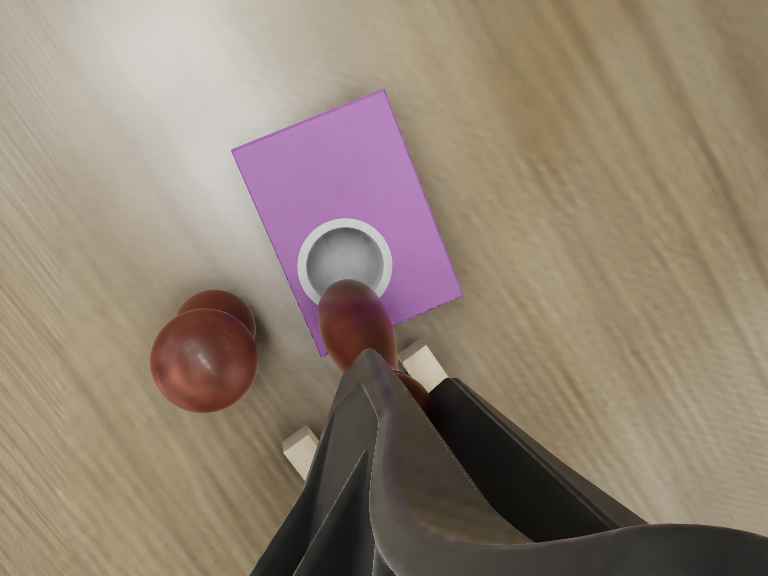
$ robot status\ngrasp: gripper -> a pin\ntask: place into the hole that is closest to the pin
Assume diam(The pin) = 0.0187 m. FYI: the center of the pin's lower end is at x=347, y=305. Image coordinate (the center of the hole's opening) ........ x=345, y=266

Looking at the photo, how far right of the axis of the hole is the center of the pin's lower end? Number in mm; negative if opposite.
-0.1

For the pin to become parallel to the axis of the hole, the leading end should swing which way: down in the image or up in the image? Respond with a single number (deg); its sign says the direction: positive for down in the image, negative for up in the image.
11

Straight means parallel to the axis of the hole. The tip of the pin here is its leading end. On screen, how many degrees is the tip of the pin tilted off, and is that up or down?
11°, up

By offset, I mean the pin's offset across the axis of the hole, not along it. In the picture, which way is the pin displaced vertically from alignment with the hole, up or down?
Down

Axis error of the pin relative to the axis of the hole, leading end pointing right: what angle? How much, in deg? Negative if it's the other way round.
-1

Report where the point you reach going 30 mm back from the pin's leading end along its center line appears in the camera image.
x=363, y=348

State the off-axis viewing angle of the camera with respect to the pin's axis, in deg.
22°

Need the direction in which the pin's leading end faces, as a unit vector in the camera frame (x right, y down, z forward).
[-0.19, -0.33, 0.92]

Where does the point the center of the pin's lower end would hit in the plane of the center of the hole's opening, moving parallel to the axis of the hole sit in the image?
x=345, y=302

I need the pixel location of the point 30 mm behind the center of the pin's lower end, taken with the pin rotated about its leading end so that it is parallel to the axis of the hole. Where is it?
x=361, y=325

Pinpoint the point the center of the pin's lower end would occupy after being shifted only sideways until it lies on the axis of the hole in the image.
x=347, y=268
